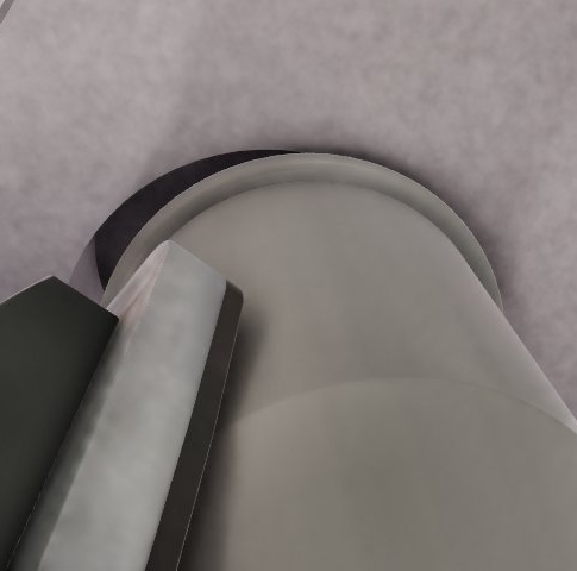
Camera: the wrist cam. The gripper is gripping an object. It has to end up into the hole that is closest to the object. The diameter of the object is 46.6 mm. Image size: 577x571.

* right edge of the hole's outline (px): (459, 307)

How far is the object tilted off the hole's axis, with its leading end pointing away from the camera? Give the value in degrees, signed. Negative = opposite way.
0

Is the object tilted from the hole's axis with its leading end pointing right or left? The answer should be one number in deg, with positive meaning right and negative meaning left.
0

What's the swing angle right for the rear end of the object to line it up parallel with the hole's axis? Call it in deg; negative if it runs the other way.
0

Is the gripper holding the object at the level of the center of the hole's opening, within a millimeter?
no

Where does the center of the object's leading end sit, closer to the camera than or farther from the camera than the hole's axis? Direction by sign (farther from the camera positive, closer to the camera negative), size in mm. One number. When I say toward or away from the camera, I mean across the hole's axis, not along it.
0
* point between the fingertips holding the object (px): (366, 453)
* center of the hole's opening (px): (266, 346)
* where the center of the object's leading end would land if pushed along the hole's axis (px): (301, 336)
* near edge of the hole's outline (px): (226, 152)
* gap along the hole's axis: 3 mm
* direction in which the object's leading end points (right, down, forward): [-0.16, -0.34, 0.93]
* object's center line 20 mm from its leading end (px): (325, 430)
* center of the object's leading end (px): (304, 347)
